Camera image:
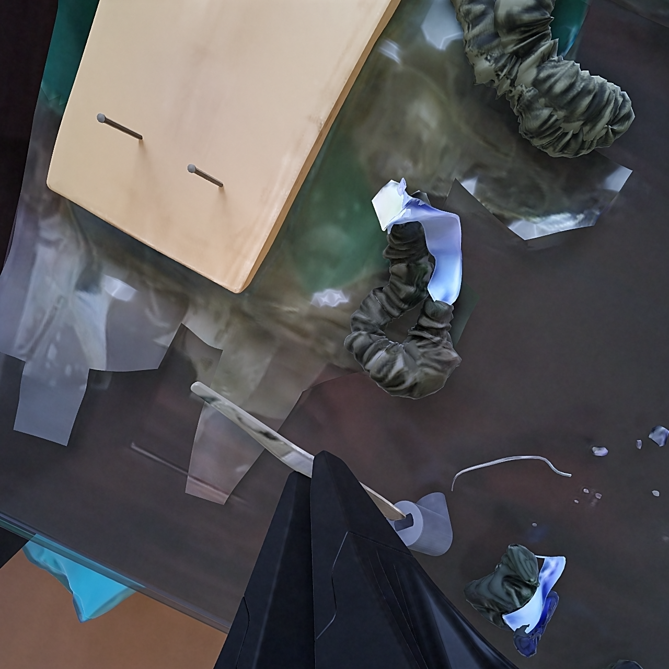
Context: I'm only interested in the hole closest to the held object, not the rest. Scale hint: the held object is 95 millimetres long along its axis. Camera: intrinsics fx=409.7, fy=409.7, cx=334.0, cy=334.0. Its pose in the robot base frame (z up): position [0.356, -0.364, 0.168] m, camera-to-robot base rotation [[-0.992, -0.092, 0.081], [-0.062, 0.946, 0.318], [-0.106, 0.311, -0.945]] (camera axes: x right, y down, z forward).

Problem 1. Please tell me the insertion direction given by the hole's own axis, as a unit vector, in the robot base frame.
[-0.60, 0.62, -0.52]
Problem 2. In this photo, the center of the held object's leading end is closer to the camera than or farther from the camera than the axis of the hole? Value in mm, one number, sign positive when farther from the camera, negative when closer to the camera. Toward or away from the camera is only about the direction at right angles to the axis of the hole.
-5.8
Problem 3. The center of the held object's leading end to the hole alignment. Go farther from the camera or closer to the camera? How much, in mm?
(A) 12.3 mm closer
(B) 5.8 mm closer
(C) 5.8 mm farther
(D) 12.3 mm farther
C
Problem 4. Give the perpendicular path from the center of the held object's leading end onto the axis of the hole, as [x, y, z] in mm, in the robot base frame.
[4.7, 2.3, -2.6]
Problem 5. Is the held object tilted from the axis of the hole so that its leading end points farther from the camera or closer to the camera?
Closer
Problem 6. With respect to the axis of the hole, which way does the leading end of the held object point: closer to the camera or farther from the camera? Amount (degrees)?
Closer, 5 degrees
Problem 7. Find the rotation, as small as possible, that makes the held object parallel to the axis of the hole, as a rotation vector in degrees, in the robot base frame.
[-6, -5, 1]
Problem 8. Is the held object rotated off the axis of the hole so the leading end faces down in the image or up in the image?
Down
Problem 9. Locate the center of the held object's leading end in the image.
(400, 518)
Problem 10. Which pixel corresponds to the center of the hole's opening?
(403, 522)
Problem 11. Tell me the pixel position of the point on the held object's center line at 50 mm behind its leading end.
(312, 462)
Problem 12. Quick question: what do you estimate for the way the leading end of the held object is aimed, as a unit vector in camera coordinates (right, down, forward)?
[0.62, 0.58, 0.53]
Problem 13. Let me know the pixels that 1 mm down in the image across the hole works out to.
2.7
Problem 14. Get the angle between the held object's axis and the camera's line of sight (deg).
37 degrees
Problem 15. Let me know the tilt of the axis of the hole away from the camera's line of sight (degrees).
31 degrees
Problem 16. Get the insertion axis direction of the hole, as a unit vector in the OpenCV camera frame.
[0.61, 0.48, 0.63]
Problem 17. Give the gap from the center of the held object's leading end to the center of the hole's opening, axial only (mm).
12.5 mm
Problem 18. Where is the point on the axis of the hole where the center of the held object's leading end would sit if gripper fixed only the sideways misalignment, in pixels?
(387, 516)
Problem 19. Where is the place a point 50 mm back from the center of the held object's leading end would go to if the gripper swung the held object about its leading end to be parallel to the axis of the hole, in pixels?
(314, 485)
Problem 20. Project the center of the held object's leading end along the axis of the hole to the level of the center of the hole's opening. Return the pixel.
(417, 524)
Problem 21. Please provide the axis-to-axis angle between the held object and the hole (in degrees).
8 degrees
